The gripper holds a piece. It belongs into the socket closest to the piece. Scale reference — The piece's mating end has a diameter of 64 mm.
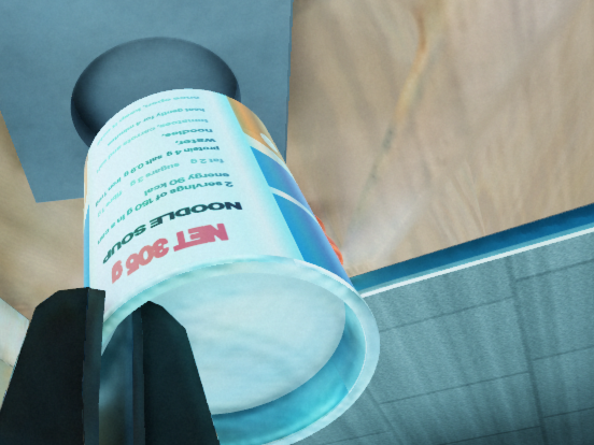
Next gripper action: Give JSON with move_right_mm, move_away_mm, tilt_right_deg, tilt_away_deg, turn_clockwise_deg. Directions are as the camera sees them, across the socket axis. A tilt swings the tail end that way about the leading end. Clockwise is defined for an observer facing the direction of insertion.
{"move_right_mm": -6.5, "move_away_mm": 0.4, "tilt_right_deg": -4, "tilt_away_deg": 11, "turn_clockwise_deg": 0}

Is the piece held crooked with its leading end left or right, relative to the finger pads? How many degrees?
Left, 0.2°

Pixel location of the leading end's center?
[179, 175]

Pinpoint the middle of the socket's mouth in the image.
[155, 110]

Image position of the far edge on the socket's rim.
[161, 170]

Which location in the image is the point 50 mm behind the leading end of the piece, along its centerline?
[206, 282]

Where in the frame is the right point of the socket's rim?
[241, 102]

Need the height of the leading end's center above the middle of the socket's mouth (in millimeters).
36 mm

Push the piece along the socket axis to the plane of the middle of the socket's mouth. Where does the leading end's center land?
[172, 107]
